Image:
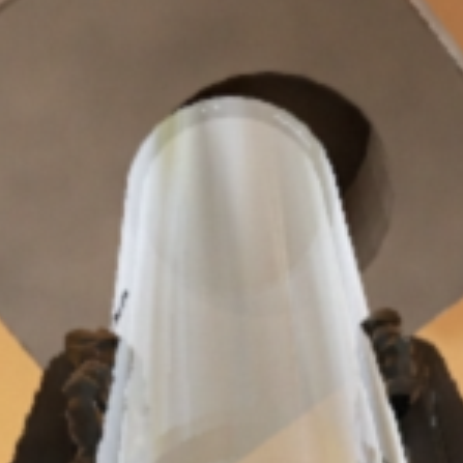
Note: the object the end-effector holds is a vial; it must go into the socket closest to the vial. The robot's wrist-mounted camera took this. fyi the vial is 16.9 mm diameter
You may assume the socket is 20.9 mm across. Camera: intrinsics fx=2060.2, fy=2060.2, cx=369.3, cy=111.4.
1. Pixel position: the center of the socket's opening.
(267, 196)
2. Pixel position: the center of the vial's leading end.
(231, 194)
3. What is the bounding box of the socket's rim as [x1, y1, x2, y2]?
[138, 71, 394, 317]
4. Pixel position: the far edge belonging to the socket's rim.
(278, 316)
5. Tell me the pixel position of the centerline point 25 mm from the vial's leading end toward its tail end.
(237, 292)
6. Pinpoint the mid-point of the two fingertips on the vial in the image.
(243, 380)
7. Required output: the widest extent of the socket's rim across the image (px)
256
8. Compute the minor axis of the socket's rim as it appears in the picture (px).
244
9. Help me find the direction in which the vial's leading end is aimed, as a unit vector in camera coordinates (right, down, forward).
[-0.08, -0.23, 0.97]
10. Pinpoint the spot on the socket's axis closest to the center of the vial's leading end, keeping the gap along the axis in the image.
(267, 196)
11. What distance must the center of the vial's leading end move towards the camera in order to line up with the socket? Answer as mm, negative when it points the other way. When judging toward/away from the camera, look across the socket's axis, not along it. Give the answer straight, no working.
-0.5
